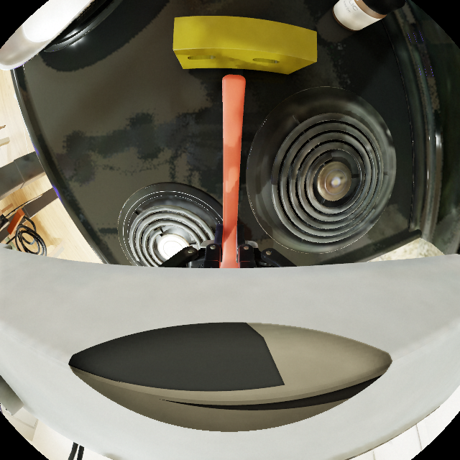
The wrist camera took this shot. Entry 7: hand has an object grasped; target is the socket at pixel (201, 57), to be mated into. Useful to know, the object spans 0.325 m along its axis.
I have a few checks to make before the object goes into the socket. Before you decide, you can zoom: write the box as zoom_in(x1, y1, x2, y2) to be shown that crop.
zoom_in(140, 20, 290, 170)
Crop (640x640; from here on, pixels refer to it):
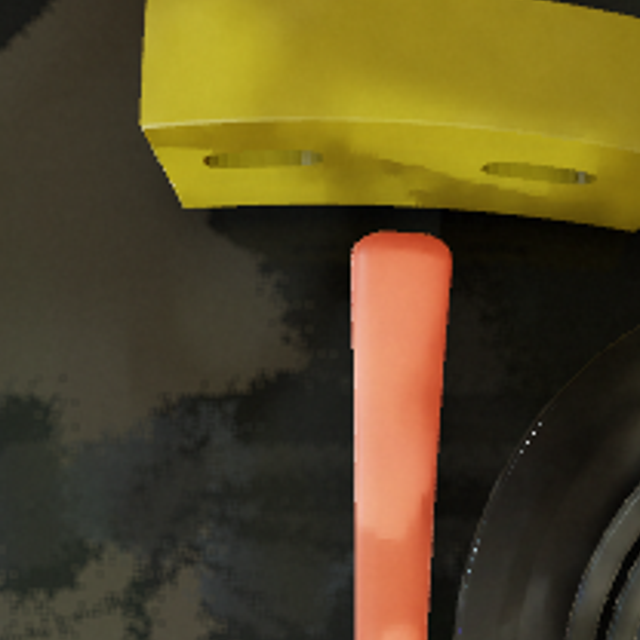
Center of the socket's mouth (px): (262, 159)
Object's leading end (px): (402, 235)
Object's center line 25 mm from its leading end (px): (399, 347)
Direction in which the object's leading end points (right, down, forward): [0.03, -0.88, -0.47]
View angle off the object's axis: 74°
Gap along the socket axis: 16 mm
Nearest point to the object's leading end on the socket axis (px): (261, 230)
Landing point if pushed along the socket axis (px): (403, 165)
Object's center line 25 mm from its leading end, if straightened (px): (399, 347)
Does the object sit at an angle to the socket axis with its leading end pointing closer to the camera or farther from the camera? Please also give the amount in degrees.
3° farther
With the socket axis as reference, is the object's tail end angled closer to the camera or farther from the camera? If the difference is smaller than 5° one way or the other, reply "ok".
ok
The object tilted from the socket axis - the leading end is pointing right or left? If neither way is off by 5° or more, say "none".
none
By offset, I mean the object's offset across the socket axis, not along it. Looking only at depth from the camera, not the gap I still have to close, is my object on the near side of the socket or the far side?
It's on the far side.
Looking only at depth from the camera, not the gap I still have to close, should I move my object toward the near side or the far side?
Toward the near side.
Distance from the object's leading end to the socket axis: 28 mm
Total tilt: 3°
